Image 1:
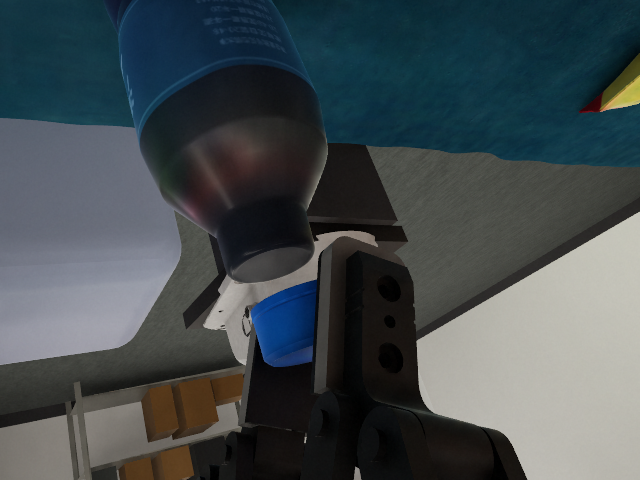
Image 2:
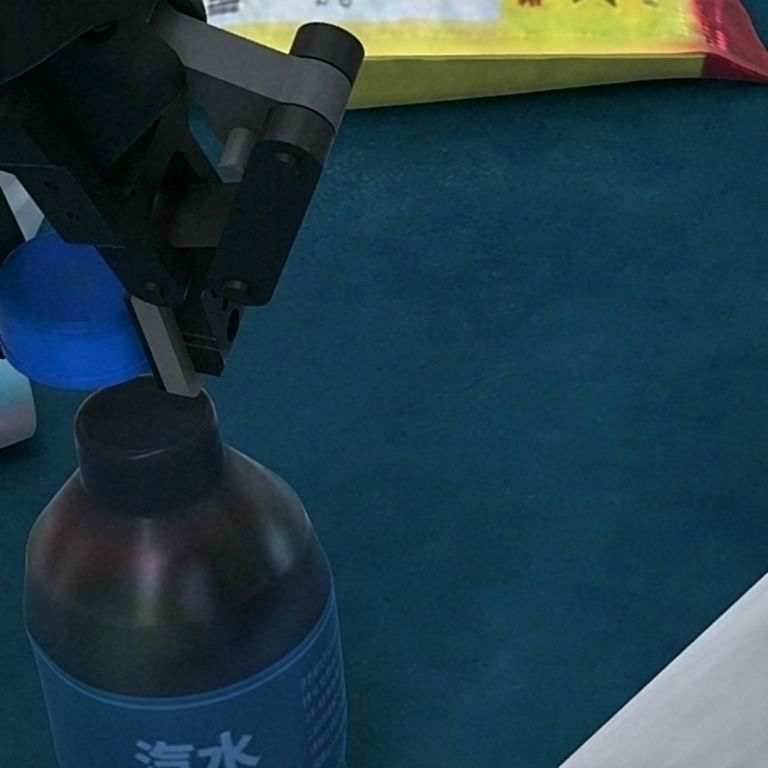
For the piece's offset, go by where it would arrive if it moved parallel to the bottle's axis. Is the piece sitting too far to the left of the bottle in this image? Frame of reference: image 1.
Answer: No
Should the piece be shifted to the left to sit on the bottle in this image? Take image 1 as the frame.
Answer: Yes
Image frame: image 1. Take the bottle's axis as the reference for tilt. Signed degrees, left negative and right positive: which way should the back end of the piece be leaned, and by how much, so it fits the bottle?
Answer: +2°
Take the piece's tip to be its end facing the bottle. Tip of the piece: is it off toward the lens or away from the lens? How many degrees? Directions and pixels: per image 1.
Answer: Toward the lens, 4°
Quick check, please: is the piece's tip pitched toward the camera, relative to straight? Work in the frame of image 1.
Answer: Yes
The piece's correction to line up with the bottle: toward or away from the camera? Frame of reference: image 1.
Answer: Away
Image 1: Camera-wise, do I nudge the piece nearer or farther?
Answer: farther
